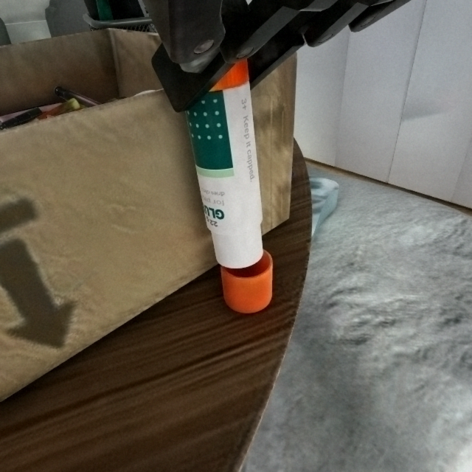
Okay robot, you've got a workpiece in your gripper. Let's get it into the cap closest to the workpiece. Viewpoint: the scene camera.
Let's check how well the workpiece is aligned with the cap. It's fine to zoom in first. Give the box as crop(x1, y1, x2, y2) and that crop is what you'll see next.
crop(110, 70, 340, 300)
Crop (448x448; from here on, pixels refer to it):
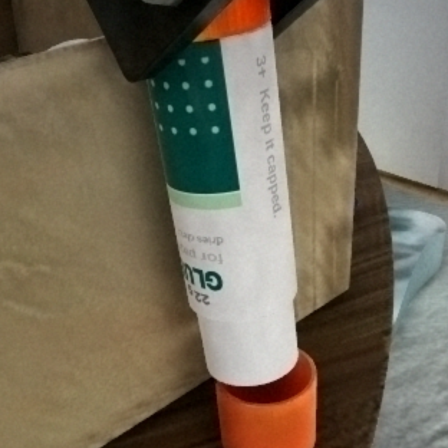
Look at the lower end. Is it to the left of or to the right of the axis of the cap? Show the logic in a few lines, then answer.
Lower end at [252, 358], cap at [265, 371]
Gap along the axis ≈ 4.5 mm
Pushed straight in, it lands at [253, 371]
Its miss has a component of 12.1 px left
Scale that way ≈ 3.86 px/mm
Offset = 12.1 / 3.86 = 3.1 mm
Final answer: Left
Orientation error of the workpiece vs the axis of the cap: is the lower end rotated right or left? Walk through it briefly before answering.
Lower end at [252, 358]
50 mm back along its center line: [225, 171]
If it were straight, that would be at [241, 177]
The difference has a component of 15.5 px left
At about 4.61 px/mm, that's 15.5 / 4.61 = 3.4 mm
Its top leans asin(3.4 / 50) = 4° that way, so its lower end points right
Final answer: Right
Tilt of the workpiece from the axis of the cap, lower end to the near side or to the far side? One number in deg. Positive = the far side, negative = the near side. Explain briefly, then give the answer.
Lower end at [252, 358]
50 mm back along its center line: [225, 171]
If it were straight, that would be at [241, 177]
The difference has a component of 8.2 px to the far side
At about 1.97 px/mm, that's 8.2 / 1.97 = 4.2 mm
Its top leans asin(4.2 / 50) = 5° that way, so its lower end points to the near side
Final answer: -5
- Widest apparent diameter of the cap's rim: 92 px
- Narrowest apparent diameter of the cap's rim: 60 px
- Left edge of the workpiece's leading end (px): [207, 363]
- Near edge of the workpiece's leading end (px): [253, 385]
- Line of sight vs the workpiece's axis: 56°
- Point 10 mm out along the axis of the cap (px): [263, 341]
